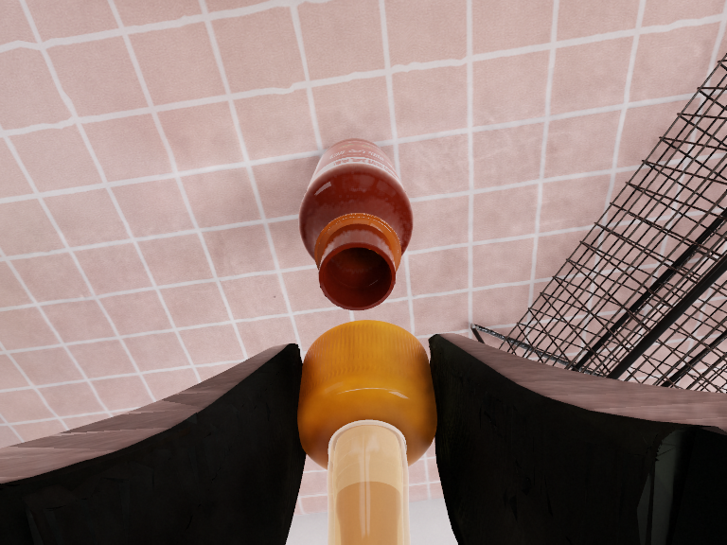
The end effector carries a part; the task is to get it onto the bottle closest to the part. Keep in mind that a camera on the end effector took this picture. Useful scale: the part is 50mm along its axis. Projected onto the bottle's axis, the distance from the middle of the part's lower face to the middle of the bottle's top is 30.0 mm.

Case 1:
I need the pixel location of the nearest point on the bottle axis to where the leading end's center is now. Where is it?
(358, 337)

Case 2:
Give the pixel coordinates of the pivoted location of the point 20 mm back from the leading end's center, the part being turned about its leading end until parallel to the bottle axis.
(368, 438)

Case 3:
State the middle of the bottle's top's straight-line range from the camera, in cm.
11.4 cm

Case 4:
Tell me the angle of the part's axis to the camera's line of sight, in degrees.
43°

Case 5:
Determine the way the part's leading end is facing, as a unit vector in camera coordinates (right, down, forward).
[-0.03, -0.46, 0.89]

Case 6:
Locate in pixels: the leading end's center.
(366, 370)

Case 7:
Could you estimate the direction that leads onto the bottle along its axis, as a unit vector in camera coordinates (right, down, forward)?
[-0.02, -0.46, 0.89]

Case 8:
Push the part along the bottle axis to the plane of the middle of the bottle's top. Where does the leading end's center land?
(363, 306)

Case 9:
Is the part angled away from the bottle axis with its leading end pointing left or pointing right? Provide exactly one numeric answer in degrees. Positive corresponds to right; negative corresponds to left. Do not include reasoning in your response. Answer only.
0

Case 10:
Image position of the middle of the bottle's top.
(357, 278)

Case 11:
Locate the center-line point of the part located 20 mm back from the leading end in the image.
(369, 438)

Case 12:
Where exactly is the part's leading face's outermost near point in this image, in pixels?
(364, 318)

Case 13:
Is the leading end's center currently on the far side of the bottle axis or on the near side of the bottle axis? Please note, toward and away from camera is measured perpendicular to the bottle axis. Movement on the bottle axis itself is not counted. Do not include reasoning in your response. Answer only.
Far side

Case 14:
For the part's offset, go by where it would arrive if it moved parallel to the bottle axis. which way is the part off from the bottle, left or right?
right

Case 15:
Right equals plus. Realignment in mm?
-1.6 mm

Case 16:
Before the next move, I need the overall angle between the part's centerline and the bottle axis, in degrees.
0°
